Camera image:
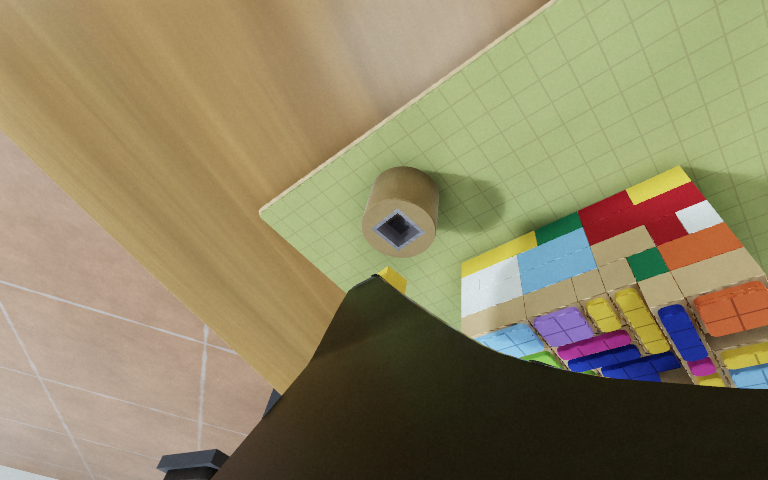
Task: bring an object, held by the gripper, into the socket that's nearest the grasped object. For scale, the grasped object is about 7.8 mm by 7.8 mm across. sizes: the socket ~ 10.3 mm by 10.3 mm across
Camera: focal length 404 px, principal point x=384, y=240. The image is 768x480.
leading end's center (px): x=389, y=278
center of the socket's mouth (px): x=398, y=230
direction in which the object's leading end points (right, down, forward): [0.16, -0.65, 0.74]
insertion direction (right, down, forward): [0.15, -0.65, 0.75]
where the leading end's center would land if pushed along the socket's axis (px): x=396, y=241

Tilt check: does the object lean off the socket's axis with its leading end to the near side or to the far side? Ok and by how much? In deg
0°

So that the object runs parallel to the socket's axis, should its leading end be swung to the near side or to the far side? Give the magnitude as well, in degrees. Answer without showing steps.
0°

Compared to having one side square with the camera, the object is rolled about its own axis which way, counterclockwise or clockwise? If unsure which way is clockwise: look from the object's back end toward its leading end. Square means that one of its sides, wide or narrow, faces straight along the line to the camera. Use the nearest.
clockwise

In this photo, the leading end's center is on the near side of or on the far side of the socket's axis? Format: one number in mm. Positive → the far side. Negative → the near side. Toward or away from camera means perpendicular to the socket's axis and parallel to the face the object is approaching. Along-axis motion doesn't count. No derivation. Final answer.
5

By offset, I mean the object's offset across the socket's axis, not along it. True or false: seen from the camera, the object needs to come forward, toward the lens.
True
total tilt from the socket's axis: 1°
